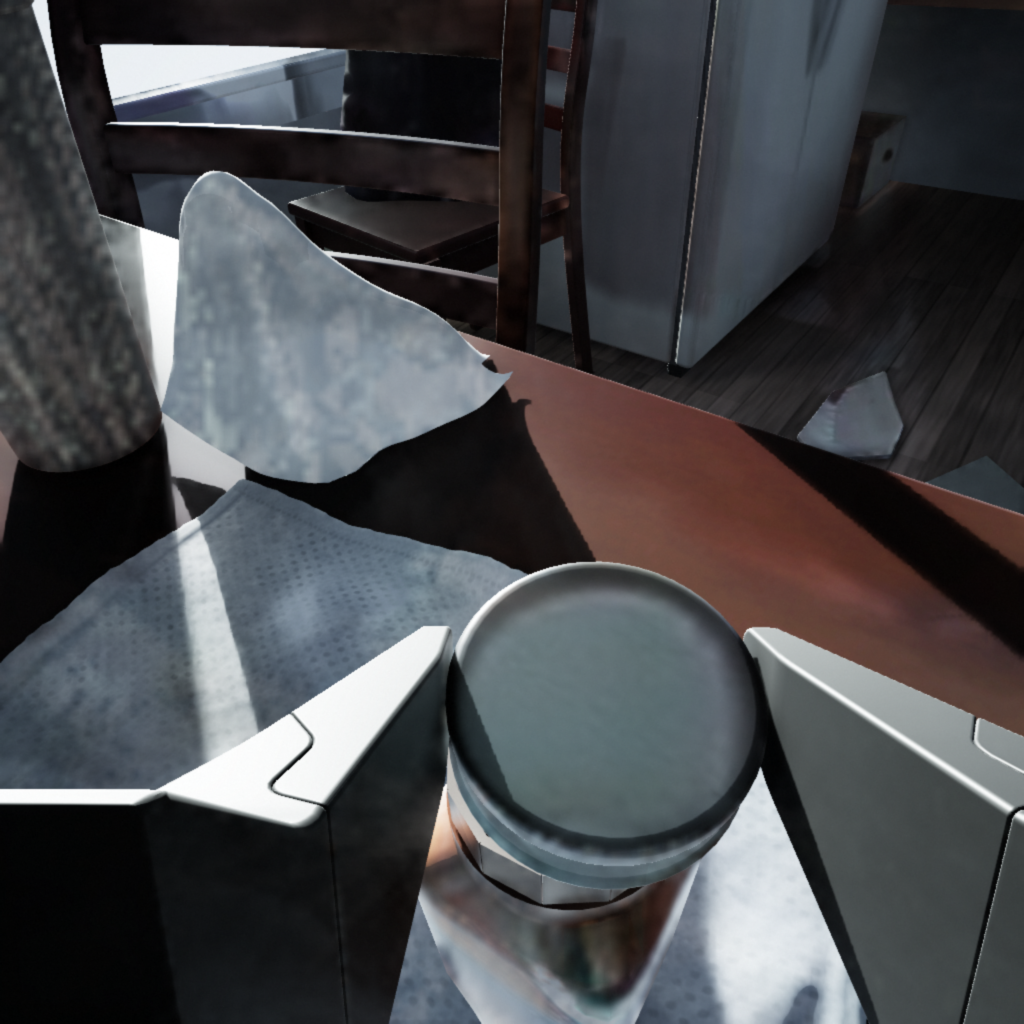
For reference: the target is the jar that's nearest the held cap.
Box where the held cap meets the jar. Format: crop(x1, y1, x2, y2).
crop(380, 540, 860, 1020)
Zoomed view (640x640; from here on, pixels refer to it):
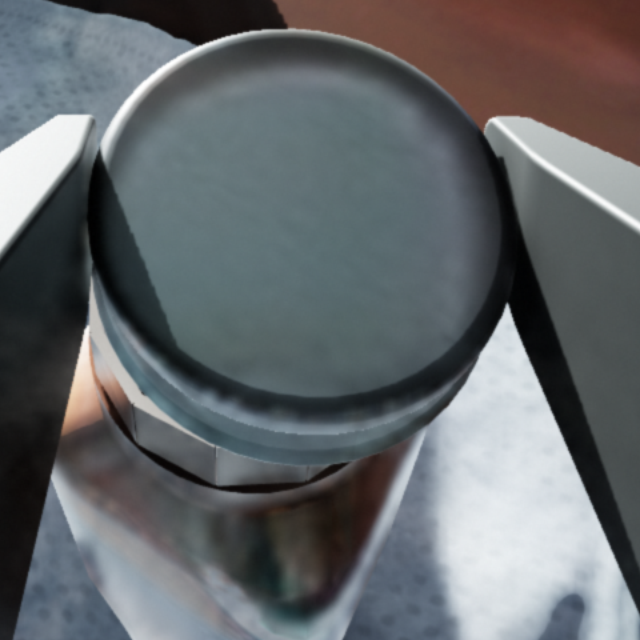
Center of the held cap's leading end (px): (289,253)
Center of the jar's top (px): (247,285)
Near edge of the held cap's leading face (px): (280,466)
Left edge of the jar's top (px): (88,272)
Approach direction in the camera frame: [0.03, 0.76, 0.65]
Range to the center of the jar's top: 11.8 cm
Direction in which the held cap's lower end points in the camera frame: [0.00, 0.66, 0.75]
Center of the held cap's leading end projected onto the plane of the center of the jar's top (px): (286,287)
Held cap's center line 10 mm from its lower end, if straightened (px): (293,195)
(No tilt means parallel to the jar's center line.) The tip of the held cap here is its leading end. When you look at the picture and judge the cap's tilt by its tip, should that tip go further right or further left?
The tip should go further right.
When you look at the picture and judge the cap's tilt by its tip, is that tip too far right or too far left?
The tip is too far left.
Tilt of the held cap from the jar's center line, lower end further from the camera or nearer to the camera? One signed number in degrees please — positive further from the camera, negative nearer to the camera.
8
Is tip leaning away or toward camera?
away
